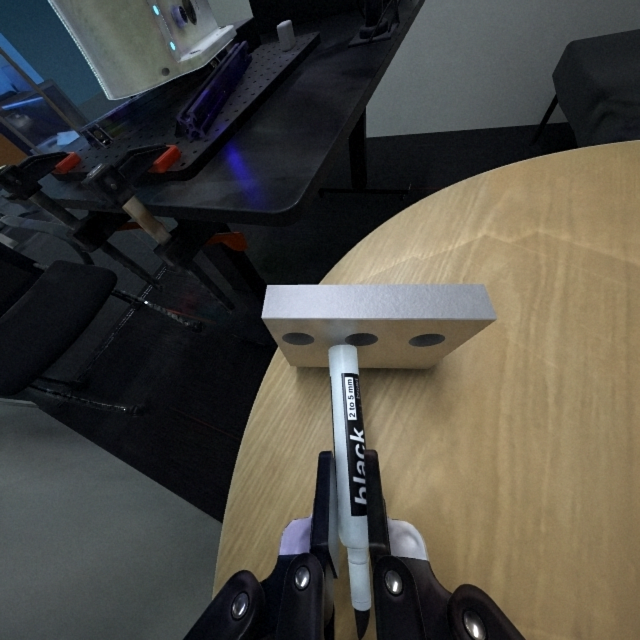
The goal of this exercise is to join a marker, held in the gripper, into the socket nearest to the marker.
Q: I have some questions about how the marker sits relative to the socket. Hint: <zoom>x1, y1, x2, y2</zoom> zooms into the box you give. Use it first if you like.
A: <zoom>270, 310, 440, 480</zoom>
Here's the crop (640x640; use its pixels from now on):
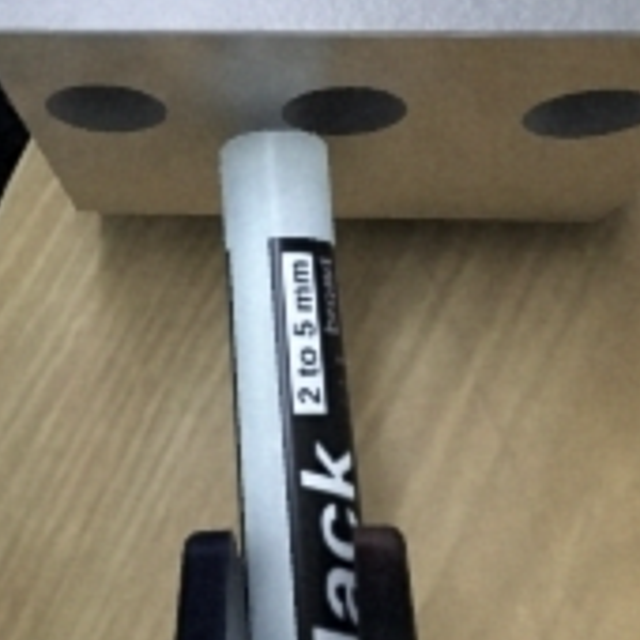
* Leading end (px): (272, 148)
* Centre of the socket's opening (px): (343, 112)
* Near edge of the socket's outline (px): (345, 87)
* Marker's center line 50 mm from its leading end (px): (296, 474)
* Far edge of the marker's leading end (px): (275, 166)
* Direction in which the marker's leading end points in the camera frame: [-0.02, -0.87, 0.48]

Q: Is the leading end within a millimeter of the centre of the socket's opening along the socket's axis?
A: No
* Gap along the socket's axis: 3.7 mm
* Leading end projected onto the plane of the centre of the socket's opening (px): (272, 128)

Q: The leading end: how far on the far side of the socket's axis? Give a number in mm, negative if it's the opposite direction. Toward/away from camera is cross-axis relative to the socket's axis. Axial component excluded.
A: +6.5

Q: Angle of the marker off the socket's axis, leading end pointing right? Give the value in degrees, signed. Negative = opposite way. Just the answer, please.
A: -3.2

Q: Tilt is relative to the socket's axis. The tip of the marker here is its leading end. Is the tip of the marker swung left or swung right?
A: It's swung left.

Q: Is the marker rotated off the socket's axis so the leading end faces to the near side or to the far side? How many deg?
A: Far side, 0.6°
